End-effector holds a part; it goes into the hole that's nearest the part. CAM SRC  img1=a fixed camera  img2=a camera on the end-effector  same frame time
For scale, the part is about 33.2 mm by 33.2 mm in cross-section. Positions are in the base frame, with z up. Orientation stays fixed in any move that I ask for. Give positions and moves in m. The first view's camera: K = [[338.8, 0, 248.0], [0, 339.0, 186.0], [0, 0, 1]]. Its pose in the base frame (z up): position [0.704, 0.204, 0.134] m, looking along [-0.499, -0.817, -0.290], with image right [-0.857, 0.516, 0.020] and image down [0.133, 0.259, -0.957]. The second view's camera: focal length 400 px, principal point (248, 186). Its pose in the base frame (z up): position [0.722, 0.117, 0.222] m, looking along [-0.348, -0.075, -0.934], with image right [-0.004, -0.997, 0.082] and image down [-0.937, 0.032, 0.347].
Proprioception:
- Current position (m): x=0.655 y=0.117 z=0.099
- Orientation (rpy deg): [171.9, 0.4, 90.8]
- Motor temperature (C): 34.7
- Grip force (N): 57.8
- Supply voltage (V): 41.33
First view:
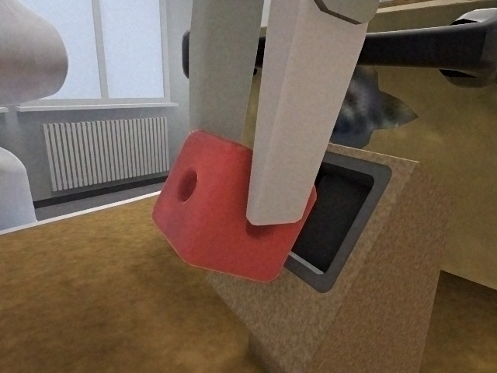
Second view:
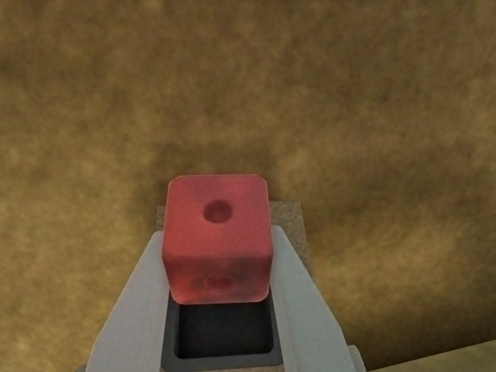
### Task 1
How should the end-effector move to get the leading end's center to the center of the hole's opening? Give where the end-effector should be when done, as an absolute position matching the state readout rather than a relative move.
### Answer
x=0.636 y=0.117 z=0.099
